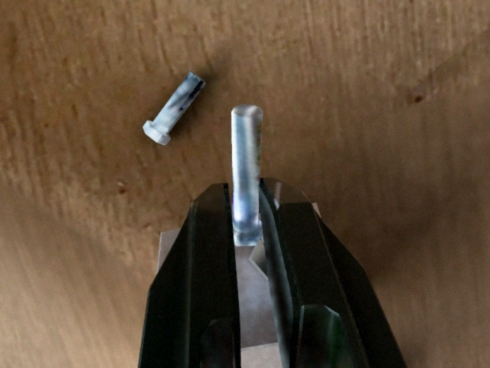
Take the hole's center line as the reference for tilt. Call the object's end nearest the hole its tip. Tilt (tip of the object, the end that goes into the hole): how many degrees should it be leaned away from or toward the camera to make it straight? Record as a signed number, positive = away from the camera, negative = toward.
7.1°
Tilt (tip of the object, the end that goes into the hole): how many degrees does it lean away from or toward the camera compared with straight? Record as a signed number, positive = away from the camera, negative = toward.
-7.1°
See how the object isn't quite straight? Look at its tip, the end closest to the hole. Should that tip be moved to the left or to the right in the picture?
Right
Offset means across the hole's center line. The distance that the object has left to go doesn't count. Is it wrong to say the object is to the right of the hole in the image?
Yes
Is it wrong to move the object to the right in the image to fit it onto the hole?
No
